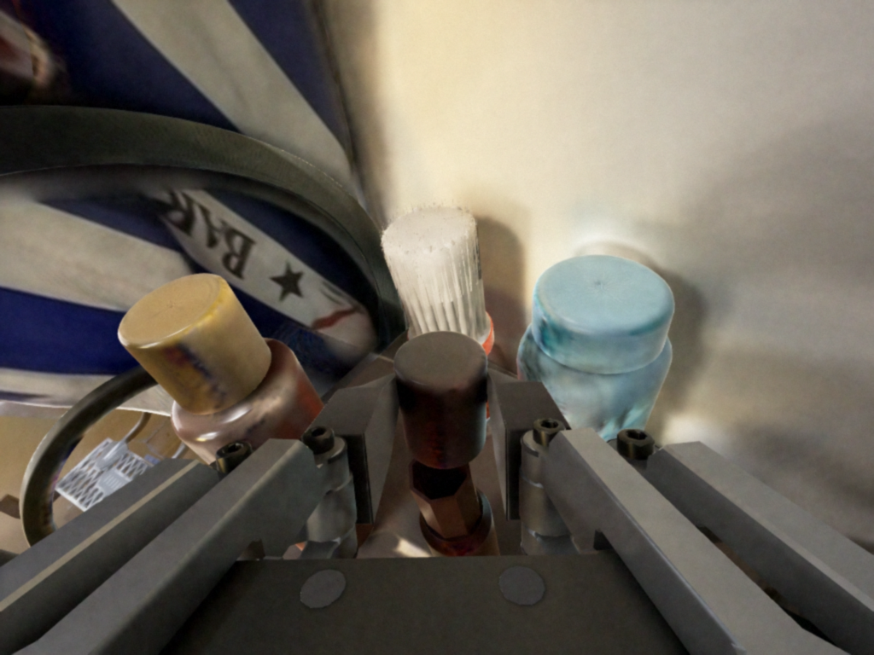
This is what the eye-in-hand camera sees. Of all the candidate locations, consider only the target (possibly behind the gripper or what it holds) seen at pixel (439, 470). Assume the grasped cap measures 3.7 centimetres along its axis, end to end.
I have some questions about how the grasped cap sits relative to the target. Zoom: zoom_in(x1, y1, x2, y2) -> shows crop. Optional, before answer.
zoom_in(340, 340, 550, 550)
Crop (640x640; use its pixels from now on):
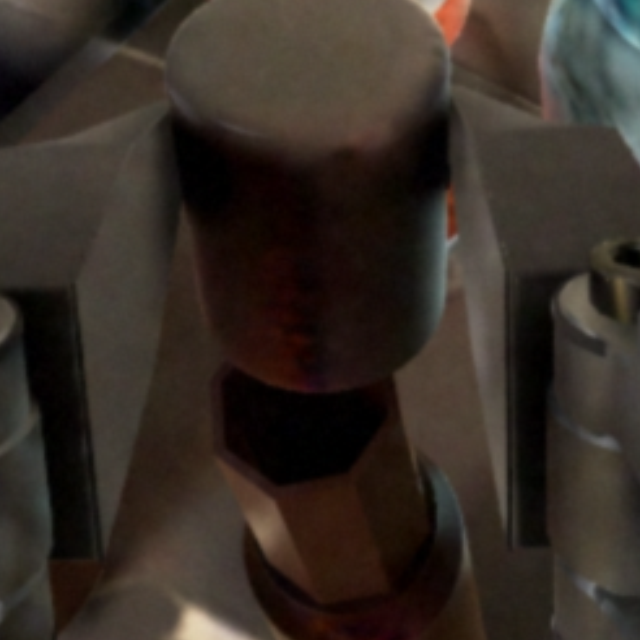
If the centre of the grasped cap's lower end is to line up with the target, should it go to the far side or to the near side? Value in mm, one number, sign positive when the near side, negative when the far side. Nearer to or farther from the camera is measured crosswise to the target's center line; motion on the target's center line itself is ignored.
6.9
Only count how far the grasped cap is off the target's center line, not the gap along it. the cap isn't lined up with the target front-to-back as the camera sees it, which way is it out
back, away from the camera
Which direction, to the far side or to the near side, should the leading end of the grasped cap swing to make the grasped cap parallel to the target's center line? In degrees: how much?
Far side, 7°
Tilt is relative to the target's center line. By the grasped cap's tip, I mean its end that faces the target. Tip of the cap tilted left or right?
Left
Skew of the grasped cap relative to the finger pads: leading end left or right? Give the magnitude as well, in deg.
Right, 1°
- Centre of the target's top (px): [303, 398]
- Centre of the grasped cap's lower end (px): [322, 288]
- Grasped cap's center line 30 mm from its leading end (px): [305, 97]
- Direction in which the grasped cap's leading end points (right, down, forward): [0.07, 0.82, 0.56]
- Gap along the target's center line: 10.0 mm
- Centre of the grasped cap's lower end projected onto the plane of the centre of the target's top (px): [335, 331]
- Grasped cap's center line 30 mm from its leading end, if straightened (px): [274, 131]
